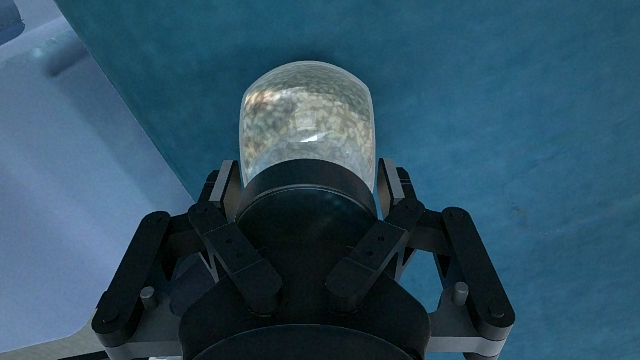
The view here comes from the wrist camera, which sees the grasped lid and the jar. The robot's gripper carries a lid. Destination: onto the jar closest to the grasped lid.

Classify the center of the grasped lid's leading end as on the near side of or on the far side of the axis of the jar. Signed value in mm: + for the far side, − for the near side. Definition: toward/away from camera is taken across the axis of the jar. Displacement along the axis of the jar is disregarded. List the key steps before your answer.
Leading end at (307, 215), jar at (309, 208)
Gap along the axis ≈ 2.4 mm
Pushed straight on, it lands at (307, 211)
Its miss has a component of 4.0 px to the far side
Scale that way ≈ 1.57 px/mm
Offset = 4.0 / 1.57 = 2.5 mm
Answer: 2.5
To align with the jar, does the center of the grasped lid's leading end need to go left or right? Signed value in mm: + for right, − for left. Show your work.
Leading end at (307, 215), jar at (309, 208)
Gap along the axis ≈ 2.4 mm
Pushed straight on, it lands at (307, 211)
Its miss has a component of 1.8 px left
Scale that way ≈ 2.07 px/mm
Offset = 1.8 / 2.07 = 0.9 mm
Answer: 0.9
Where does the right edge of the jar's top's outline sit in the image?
(372, 208)
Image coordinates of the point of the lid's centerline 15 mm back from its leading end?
(306, 237)
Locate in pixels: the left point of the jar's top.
(245, 207)
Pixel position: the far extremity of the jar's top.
(308, 252)
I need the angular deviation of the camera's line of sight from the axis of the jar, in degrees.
40°
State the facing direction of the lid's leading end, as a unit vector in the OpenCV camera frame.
[-0.01, -0.59, 0.81]
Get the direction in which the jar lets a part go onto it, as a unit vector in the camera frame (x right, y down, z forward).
[-0.02, -0.59, 0.81]
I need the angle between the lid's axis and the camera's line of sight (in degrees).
41°
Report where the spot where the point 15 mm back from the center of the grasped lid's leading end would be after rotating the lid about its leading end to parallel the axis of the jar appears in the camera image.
(307, 237)
